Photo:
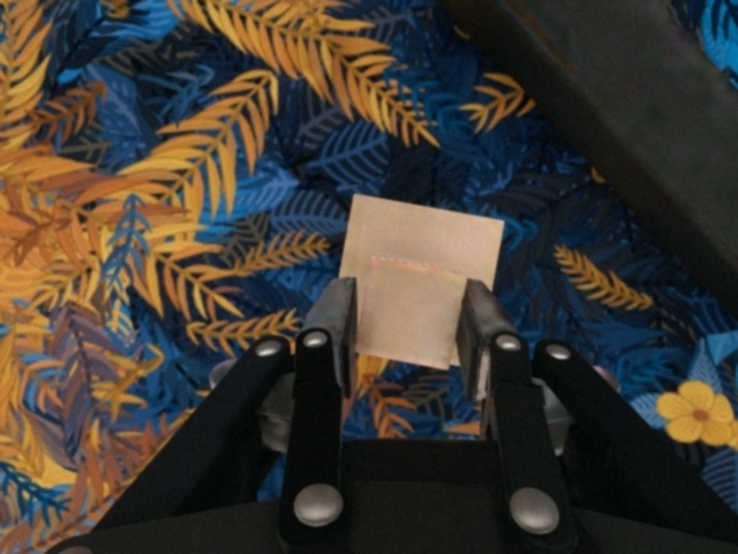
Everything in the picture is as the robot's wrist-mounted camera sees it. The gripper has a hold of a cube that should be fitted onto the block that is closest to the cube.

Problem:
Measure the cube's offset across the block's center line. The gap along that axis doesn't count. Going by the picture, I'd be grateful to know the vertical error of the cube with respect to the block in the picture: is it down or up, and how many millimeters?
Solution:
Down, 5.7 mm
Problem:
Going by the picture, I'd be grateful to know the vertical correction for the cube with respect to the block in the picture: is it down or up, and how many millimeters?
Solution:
Up, 5.7 mm
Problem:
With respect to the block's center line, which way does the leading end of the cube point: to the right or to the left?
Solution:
Right
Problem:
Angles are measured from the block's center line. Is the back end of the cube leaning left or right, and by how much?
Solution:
Left, 4°
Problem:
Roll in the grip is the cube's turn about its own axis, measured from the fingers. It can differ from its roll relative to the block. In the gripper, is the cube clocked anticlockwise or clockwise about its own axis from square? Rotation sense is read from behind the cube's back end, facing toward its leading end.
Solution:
Clockwise
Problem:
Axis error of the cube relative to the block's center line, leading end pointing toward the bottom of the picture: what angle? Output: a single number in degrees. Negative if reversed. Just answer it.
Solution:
-4
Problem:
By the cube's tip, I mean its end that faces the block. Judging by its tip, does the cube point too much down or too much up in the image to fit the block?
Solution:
up
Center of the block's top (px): [415, 282]
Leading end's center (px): [408, 299]
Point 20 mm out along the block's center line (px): [421, 284]
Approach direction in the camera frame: [-0.01, -0.04, 1.00]
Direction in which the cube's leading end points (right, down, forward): [0.06, -0.11, 0.99]
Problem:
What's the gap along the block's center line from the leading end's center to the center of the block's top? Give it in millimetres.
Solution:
Unclear when looking along the axis: roughly 4 to 25 mm. A look from the side would settle it.
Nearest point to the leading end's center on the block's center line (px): [420, 283]
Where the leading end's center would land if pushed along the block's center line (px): [405, 296]
